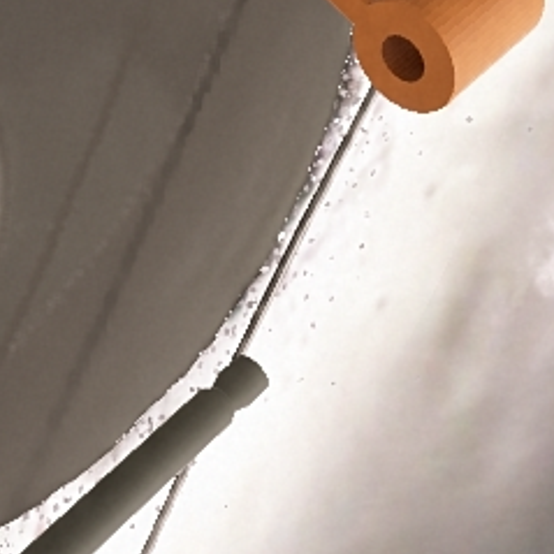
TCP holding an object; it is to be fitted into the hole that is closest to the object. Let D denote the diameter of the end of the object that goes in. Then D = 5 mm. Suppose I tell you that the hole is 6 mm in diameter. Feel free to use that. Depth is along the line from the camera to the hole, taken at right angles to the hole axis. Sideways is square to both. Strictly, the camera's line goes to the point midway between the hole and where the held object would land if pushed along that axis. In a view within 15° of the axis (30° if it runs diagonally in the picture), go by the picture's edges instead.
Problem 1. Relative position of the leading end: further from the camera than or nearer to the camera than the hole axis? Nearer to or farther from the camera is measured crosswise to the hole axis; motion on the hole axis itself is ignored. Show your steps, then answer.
Leading end at x=252, y=372, hole at x=402, y=58
Gap along the axis ≈ 33.1 mm
Pushed straight in, it lands at x=430, y=207
Its miss has a component of 76.4 px further from the camera
Scale that way ≈ 5.44 px/mm
Offset = 76.4 / 5.44 = 14.0 mm
Answer: Further
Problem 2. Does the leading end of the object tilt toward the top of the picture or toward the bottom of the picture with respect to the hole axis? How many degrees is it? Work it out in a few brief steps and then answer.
Leading end at x=252, y=372
20 mm back along its center line: x=123, y=492
If it were straight, that would be at x=122, y=492
The difference has a component of 0.4 px toward the top of the picture
At about 9.9 px/mm, that's 0.4 / 9.9 = 0.0 mm
Its rear end leans asin(0.0 / 20) = 0° that way
Answer: 0°
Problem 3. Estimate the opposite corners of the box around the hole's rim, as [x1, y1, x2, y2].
[381, 35, 424, 82]
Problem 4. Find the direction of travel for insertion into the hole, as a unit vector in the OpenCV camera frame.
[0.65, -0.57, 0.51]
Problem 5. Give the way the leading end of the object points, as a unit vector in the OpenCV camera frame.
[0.64, -0.56, 0.52]
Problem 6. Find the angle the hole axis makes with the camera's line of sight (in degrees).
49
